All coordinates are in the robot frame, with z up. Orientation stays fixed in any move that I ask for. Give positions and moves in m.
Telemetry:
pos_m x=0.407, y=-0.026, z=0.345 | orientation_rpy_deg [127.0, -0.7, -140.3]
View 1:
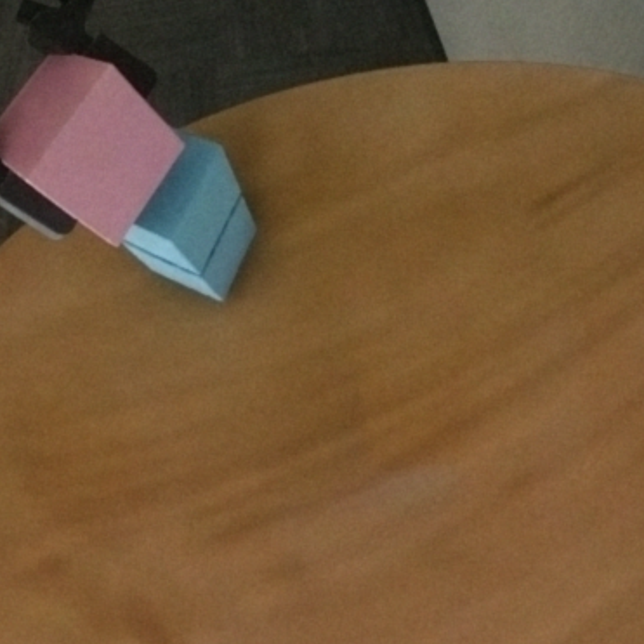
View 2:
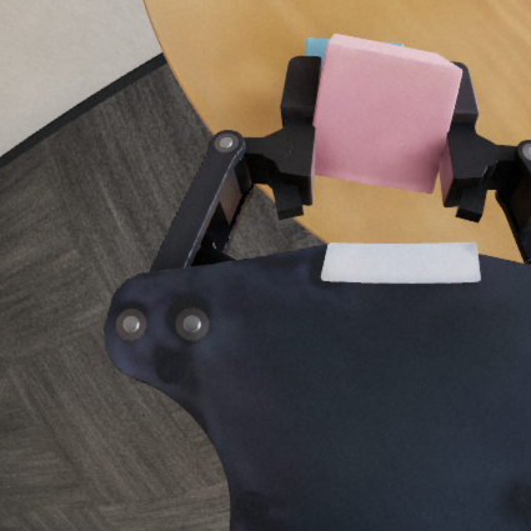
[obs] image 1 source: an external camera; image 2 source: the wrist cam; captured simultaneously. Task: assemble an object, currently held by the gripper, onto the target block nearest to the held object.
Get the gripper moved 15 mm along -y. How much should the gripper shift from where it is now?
x=0.000, y=-0.015, z=0.000

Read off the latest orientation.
[127.0, -0.7, -140.3]
